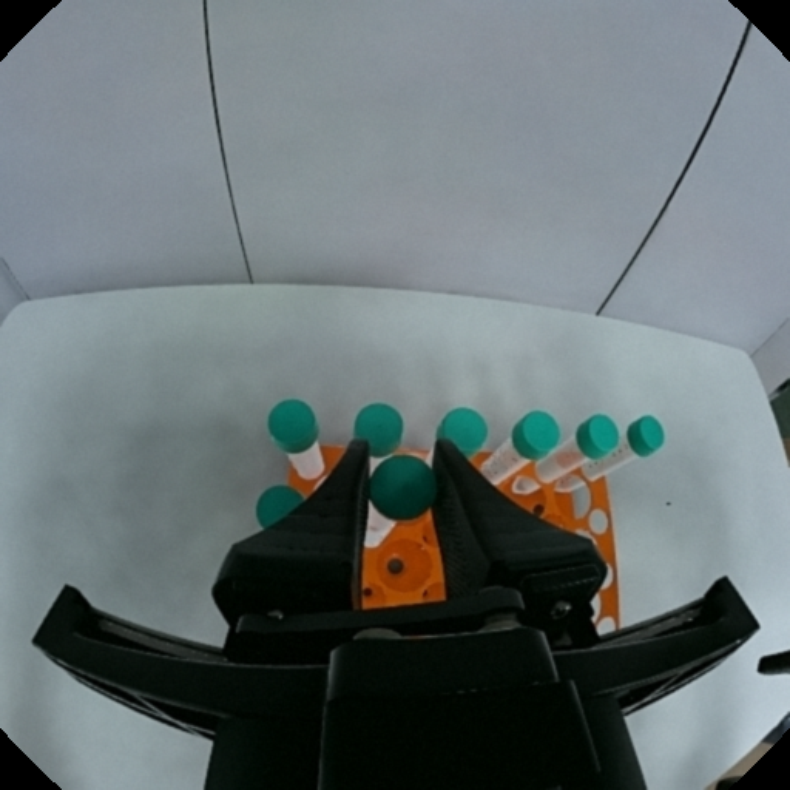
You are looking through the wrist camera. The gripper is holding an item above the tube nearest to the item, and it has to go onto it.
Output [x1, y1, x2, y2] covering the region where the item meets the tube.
[300, 400, 460, 560]
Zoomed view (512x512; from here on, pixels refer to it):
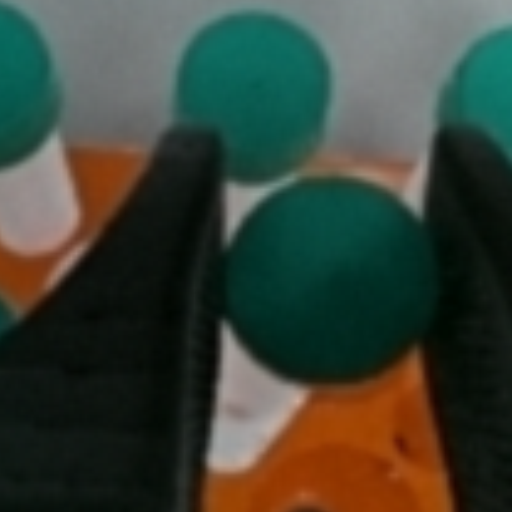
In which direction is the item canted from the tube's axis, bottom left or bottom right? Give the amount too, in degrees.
4 degrees right
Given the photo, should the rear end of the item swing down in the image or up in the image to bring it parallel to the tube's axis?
up
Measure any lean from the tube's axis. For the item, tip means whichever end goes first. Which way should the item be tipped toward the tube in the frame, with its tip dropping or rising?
dropping
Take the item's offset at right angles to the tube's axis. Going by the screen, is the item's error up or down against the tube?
The error is up on the screen.
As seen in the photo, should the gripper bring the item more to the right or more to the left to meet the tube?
It should bring it more to the left.
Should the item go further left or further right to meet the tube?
left
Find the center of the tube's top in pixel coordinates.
[247, 357]
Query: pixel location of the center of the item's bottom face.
[326, 285]
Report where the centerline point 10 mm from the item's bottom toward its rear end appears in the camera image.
[331, 279]
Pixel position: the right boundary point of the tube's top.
[317, 358]
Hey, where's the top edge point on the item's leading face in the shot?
[326, 181]
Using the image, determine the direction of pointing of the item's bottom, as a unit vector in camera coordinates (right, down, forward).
[-0.03, 0.31, 0.95]
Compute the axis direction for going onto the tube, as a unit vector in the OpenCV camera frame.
[-0.10, 0.47, 0.88]
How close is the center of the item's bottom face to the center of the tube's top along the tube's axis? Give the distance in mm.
Hard to tell when looking along the axis: probably 17 to 32 mm. A look from the side would help.
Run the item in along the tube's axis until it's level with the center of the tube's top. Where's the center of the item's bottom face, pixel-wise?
[305, 325]
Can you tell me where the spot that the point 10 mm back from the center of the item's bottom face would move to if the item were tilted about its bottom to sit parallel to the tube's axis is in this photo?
[338, 261]
